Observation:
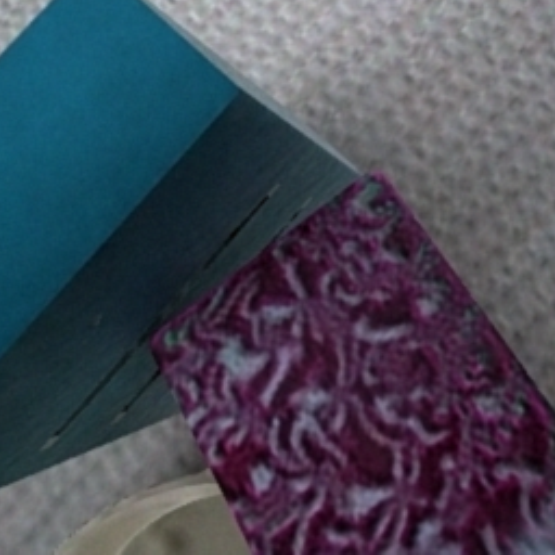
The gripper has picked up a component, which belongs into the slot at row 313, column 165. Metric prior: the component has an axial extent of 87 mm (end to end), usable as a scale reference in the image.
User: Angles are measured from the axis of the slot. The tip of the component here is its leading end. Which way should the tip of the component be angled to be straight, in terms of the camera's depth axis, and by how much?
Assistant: Toward the camera, 1.7°
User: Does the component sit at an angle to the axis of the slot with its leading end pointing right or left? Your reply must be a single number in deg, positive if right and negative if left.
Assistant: 13.5
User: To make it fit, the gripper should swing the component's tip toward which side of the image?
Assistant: Left
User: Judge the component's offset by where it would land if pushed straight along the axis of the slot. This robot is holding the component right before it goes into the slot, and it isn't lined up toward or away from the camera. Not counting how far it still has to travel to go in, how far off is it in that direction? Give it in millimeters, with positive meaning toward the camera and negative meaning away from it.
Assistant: +3.1 mm
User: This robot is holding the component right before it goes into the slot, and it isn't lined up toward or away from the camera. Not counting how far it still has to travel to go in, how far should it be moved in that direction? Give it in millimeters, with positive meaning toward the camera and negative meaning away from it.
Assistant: -3.1 mm
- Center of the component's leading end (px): (262, 252)
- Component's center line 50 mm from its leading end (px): (406, 493)
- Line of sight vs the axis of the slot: 71.3 deg
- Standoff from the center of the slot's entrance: 5.7 mm
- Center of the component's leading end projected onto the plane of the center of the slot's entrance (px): (242, 233)
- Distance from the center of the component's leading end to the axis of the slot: 20.6 mm
